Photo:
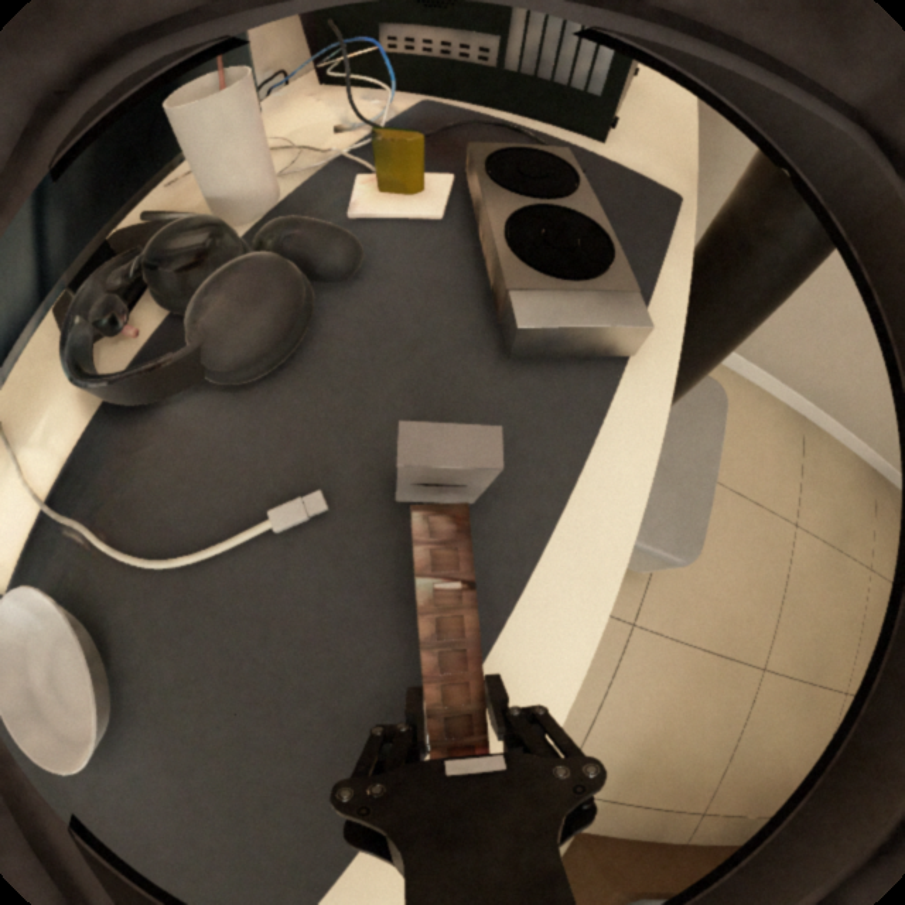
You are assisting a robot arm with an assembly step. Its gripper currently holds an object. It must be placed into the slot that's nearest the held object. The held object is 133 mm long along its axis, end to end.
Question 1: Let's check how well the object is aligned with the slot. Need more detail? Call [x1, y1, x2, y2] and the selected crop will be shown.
[290, 410, 600, 720]
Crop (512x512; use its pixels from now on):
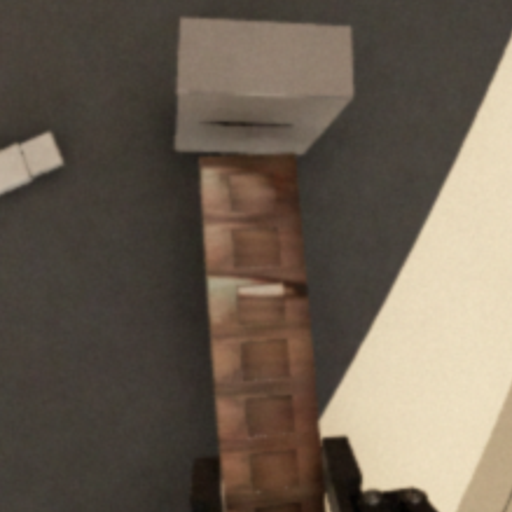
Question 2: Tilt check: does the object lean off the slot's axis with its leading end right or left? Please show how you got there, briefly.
Leading end at (247, 155)
50 mm back along its center line: (260, 329)
If it were straight, that would be at (246, 329)
The difference has a component of 14.2 px right
At about 3.63 px/mm, that's 14.2 / 3.63 = 3.9 mm
Its tail end leans asin(3.9 / 50) = 4° that way, so its leading end points left
Answer: Left
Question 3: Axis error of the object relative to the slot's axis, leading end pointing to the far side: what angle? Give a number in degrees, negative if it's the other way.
1
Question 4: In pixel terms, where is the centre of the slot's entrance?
(247, 124)
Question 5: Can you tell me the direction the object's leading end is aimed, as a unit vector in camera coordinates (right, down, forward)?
[-0.08, -0.94, 0.34]
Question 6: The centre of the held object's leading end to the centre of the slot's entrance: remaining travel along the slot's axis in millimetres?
9.8 mm
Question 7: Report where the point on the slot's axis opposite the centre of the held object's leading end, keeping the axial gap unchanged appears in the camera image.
(247, 156)
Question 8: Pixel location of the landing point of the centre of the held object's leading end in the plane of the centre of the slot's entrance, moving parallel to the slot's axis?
(247, 122)
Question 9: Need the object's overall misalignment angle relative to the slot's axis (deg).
5 degrees
